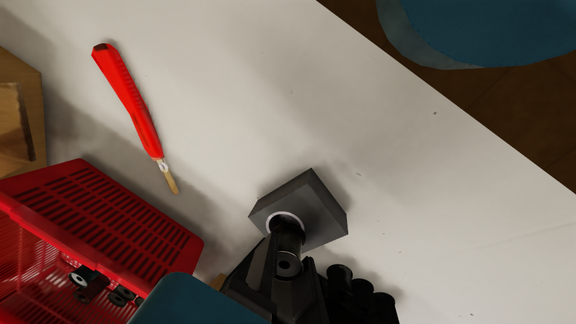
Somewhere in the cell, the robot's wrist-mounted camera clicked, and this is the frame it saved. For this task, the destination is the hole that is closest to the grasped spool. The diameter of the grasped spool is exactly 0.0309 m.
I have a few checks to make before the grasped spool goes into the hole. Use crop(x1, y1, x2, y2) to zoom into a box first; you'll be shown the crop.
crop(230, 190, 330, 290)
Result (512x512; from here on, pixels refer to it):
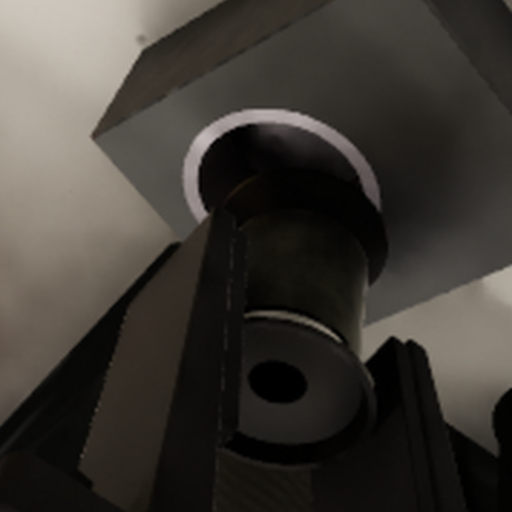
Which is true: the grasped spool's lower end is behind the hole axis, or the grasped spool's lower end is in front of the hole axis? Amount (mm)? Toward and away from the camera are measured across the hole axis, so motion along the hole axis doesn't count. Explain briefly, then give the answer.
Leading end at (302, 236), hole at (280, 193)
Gap along the axis ≈ 4.8 mm
Pushed straight in, it lands at (307, 218)
Its miss has a component of 15.2 px away from the viewer
Scale that way ≈ 4.2 px/mm
Offset = 15.2 / 4.2 = 3.6 mm
Answer: 3.6 mm behind
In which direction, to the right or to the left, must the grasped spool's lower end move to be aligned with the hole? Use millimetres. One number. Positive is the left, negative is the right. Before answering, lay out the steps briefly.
Leading end at (302, 236), hole at (280, 193)
Gap along the axis ≈ 4.8 mm
Pushed straight in, it lands at (307, 218)
Its miss has a component of 33.4 px to the right
Scale that way ≈ 5.45 px/mm
Offset = 33.4 / 5.45 = 6.1 mm
Answer: 6.1
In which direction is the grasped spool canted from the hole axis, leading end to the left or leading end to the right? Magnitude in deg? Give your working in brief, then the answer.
Leading end at (302, 236)
30 mm back along its center line: (278, 377)
If it were straight, that would be at (265, 373)
The difference has a component of 13.4 px to the right
At about 6.51 px/mm, that's 13.4 / 6.51 = 2.1 mm
Its rear end leans asin(2.1 / 30) = 4° that way, so its leading end points to the left
Answer: 4° left
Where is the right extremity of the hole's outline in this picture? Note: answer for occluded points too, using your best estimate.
(362, 220)
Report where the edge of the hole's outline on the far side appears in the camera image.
(262, 255)
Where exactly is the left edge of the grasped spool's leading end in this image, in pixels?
(219, 213)
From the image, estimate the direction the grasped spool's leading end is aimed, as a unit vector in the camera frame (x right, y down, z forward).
[0.13, -0.40, 0.91]
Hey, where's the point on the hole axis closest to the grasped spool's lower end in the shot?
(274, 211)
